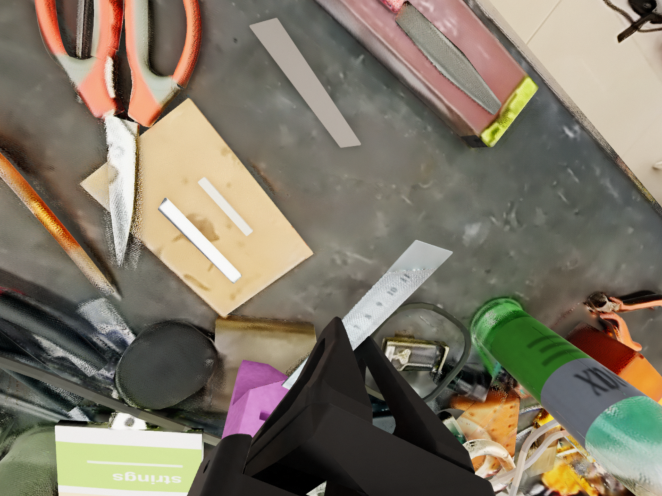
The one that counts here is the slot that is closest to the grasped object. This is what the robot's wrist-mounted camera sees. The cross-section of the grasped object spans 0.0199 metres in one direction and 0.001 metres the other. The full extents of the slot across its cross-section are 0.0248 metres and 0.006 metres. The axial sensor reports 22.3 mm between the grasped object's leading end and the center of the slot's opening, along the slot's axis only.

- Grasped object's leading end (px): [293, 392]
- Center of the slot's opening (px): [276, 419]
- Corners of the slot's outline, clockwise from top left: [261, 409], [293, 418], [292, 428], [258, 419]
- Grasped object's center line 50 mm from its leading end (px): [336, 348]
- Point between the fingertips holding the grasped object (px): [346, 332]
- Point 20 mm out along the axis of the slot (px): [290, 409]
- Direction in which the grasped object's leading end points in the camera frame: [-0.56, 0.72, 0.41]
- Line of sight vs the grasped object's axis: 41 degrees
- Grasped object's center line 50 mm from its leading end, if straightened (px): [335, 359]
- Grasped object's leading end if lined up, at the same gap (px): [292, 408]
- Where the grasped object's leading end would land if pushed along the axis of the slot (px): [278, 403]

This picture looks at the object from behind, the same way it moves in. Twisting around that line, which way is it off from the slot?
Clockwise.

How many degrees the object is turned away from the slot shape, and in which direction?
7° clockwise

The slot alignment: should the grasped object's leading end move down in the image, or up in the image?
Down

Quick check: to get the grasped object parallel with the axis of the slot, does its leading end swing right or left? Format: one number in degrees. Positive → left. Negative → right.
-1

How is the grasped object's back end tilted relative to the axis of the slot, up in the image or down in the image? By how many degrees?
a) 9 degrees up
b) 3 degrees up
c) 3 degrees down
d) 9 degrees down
a

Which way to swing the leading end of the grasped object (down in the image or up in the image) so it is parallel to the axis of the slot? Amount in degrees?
Up, 9 degrees
